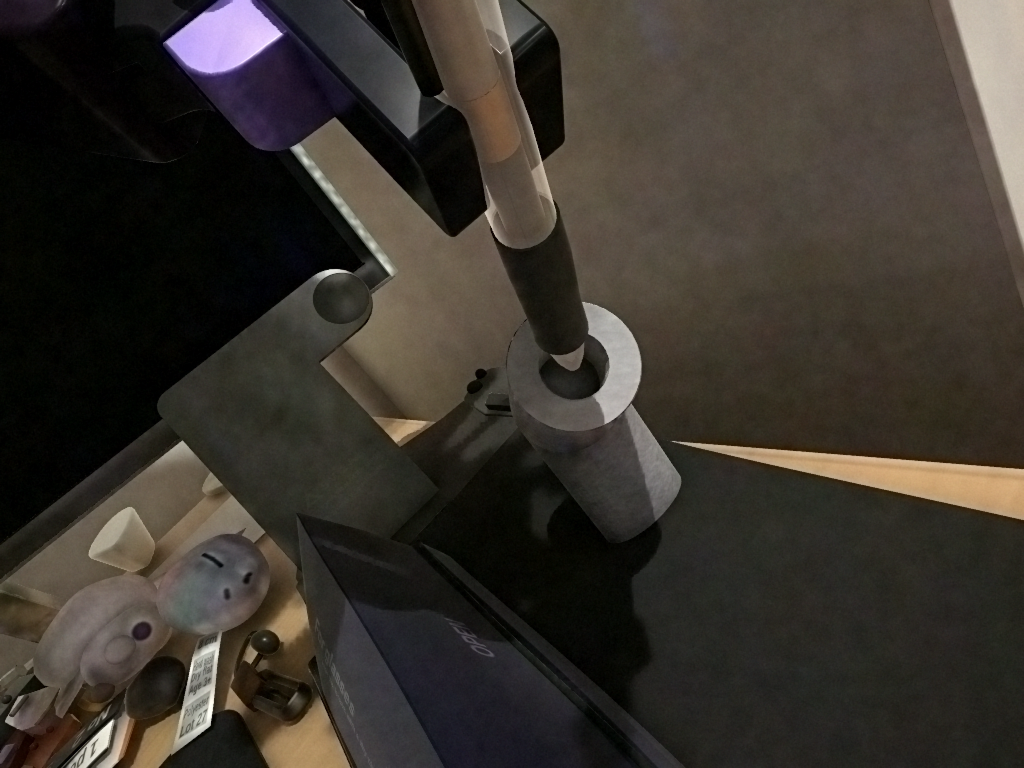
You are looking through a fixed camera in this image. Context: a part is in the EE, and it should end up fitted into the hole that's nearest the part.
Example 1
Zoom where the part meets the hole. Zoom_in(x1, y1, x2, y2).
zoom_in(480, 240, 670, 430)
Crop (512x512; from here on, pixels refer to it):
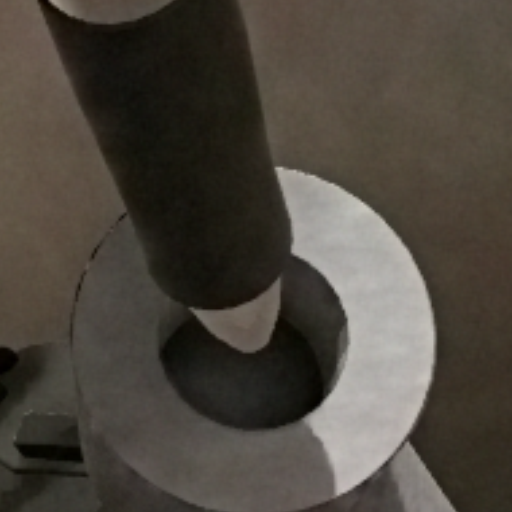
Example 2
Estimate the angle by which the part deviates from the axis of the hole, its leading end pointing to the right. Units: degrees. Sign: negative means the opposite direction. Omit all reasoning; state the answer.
14
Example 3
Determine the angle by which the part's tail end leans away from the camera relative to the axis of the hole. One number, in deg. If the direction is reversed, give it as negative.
4
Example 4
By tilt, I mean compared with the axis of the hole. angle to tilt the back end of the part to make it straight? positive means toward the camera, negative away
+4°
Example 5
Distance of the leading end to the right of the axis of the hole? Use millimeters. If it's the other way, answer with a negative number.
-0.3
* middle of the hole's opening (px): (252, 336)
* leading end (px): (249, 333)
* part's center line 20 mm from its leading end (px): (212, 229)
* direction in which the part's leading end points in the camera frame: [0.23, 0.35, 0.91]
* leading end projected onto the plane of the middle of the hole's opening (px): (247, 339)
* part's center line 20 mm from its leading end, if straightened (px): (270, 263)
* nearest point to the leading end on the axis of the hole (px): (254, 329)
